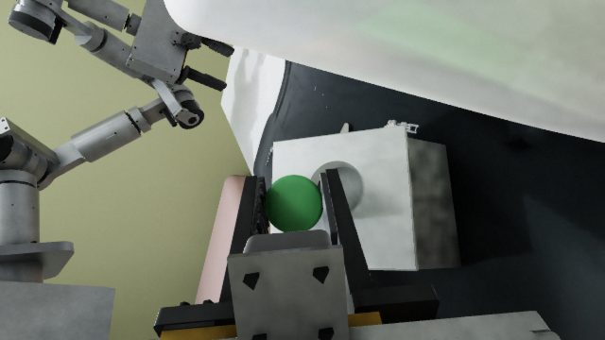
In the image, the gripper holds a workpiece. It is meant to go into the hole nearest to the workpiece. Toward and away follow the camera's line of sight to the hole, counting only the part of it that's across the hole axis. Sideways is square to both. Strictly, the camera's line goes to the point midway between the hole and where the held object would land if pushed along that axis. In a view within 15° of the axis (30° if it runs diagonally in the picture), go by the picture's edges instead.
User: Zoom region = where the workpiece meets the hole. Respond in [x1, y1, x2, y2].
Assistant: [200, 90, 390, 280]
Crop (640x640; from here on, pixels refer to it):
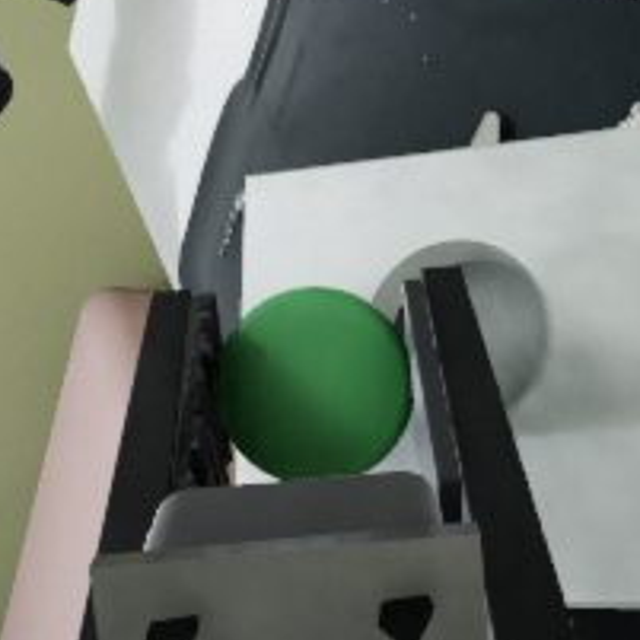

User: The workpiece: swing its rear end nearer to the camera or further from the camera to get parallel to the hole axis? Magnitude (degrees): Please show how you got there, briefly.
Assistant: Leading end at (320, 374)
20 mm back along its center line: (315, 384)
If it were straight, that would be at (274, 355)
The difference has a component of 45.4 px nearer to the camera
At about 5.52 px/mm, that's 45.4 / 5.52 = 8.2 mm
Its rear end leans asin(8.2 / 20) = 24° that way, so its leading end points further from the camera
Answer: 24° further

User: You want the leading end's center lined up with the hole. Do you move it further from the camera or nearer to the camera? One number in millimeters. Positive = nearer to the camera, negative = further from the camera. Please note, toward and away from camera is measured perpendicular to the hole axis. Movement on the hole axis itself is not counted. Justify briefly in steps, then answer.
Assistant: Leading end at (320, 374), hole at (453, 331)
Gap along the axis ≈ 10.5 mm
Pushed straight in, it lands at (340, 383)
Its miss has a component of 74.4 px further from the camera
Scale that way ≈ 4.99 px/mm
Offset = 74.4 / 4.99 = 14.9 mm
Answer: +14.9
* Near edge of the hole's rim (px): (537, 375)
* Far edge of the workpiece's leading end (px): (242, 333)
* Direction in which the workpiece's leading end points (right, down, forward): [0.01, 0.02, 1.00]
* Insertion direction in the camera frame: [0.36, 0.24, 0.90]
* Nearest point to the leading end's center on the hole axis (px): (438, 320)
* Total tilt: 24°
